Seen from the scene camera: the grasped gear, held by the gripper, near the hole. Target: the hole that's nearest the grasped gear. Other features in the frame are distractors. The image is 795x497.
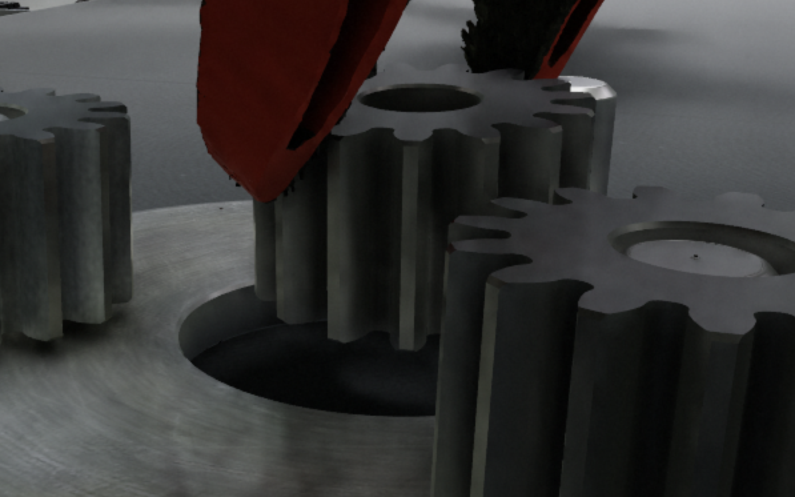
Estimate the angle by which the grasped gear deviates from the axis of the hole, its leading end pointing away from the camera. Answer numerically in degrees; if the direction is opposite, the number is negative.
4
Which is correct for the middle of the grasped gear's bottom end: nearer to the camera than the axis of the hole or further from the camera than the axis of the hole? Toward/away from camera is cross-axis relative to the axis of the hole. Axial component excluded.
further
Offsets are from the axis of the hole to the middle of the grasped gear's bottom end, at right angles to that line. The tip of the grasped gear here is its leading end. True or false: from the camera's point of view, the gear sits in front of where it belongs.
False
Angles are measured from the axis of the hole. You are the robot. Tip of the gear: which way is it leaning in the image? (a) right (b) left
a
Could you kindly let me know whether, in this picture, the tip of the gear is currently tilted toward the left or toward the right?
The tip is tilted toward the right.
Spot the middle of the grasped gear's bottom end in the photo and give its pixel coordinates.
[415, 285]
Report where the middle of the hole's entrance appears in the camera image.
[375, 331]
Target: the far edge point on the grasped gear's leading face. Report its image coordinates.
[415, 231]
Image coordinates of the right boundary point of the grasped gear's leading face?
[581, 289]
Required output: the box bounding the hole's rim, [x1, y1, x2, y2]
[178, 270, 580, 414]
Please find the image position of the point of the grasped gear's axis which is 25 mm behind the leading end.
[420, 98]
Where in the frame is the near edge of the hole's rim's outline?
[367, 414]
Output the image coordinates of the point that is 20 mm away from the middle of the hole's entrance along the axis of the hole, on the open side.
[382, 179]
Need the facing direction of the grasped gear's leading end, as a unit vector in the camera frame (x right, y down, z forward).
[0.04, 0.93, 0.36]
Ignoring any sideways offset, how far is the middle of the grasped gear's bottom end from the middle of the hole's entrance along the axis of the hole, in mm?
4.2 mm
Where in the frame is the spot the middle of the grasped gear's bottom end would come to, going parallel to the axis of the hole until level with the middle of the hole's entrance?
[413, 315]
